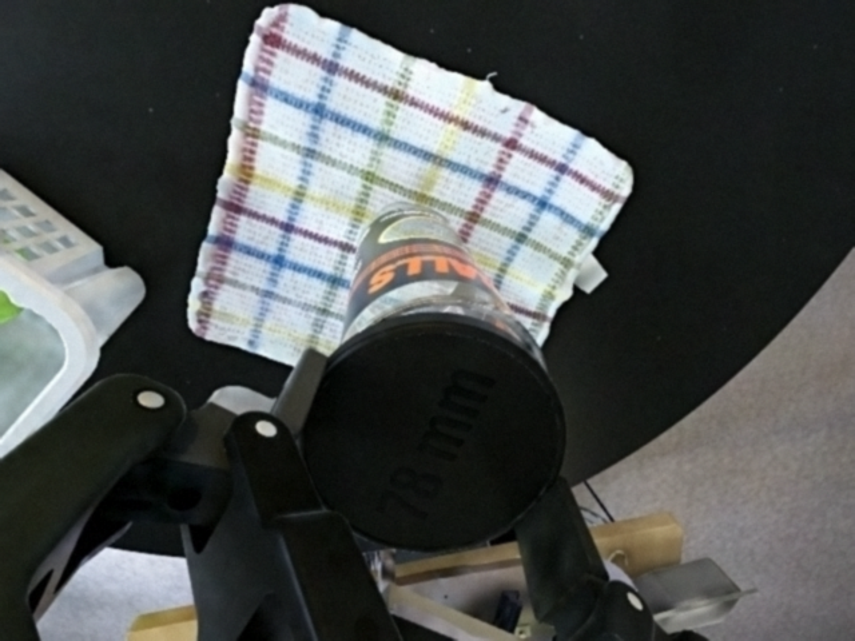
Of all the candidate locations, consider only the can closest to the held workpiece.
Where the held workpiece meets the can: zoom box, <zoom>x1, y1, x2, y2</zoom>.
<zoom>150, 120, 640, 610</zoom>
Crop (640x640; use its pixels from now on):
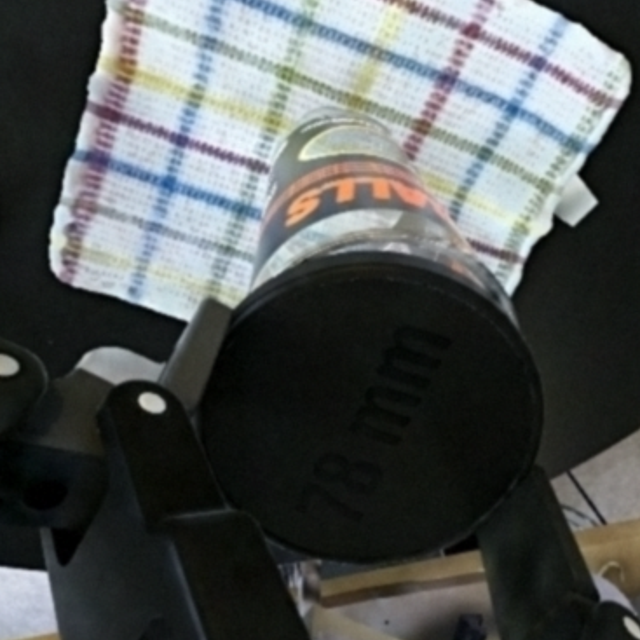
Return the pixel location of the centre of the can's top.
[380, 366]
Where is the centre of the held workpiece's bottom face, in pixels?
[368, 407]
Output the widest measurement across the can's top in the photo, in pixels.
288
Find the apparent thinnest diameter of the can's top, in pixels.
244
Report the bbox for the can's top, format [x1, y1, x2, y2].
[236, 232, 519, 478]
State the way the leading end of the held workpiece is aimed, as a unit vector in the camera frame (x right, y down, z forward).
[-0.03, -0.34, 0.94]
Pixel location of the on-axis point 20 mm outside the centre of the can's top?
[391, 414]
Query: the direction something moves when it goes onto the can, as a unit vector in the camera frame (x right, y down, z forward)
[-0.10, -0.39, 0.91]
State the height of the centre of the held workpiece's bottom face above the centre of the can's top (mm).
15.9
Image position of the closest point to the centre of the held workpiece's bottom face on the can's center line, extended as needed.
[389, 403]
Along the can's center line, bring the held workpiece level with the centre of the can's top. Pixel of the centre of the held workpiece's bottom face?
[361, 370]
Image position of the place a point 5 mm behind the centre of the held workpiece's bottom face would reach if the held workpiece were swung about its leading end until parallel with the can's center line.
[370, 421]
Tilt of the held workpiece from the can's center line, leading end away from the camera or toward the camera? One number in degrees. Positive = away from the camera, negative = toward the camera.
4
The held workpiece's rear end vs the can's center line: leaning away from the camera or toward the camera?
Toward
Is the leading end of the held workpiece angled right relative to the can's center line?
Yes
